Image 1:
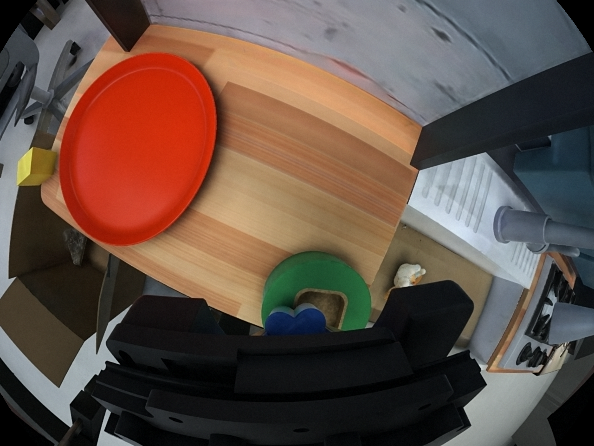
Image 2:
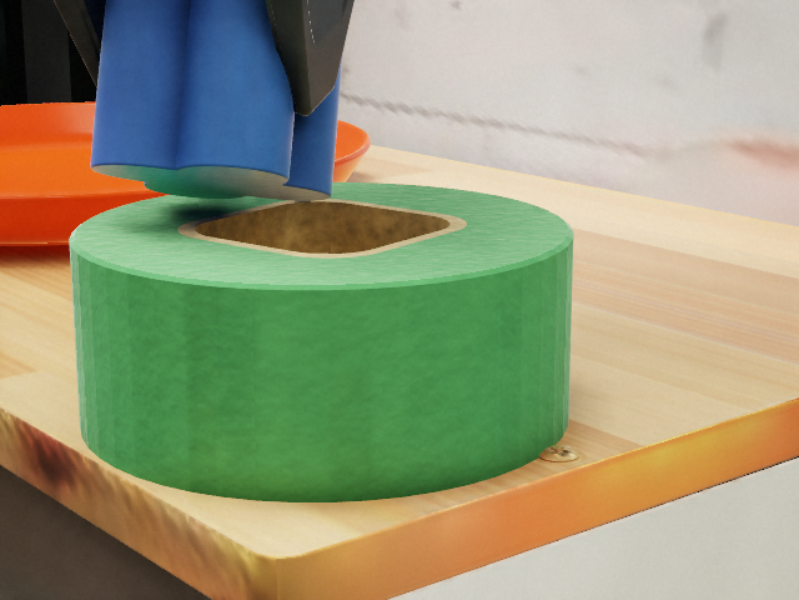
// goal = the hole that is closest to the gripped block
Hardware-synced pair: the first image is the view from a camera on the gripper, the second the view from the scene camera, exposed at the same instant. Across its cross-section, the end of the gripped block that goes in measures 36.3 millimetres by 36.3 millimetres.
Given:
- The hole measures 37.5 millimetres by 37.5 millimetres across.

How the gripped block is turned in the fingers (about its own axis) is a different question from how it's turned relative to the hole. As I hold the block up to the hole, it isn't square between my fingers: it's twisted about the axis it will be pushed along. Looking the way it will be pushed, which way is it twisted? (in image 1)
Counterclockwise
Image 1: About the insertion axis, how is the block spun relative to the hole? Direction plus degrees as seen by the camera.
CCW 16°
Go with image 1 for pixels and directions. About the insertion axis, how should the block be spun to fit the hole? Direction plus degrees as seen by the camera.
CW 16°
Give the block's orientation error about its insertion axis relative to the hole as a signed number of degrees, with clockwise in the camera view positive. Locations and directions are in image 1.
-16°
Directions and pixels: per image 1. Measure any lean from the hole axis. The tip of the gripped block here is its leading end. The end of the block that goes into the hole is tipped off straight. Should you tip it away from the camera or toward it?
toward
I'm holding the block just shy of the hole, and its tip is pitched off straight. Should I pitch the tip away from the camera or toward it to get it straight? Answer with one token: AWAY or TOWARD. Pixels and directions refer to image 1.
TOWARD
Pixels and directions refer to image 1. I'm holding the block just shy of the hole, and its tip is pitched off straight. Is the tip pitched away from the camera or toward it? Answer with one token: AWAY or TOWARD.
AWAY
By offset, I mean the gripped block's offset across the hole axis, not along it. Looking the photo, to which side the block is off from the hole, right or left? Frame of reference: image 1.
Left
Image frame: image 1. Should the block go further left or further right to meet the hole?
right
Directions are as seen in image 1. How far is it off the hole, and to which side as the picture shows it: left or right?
19.8 mm to the left
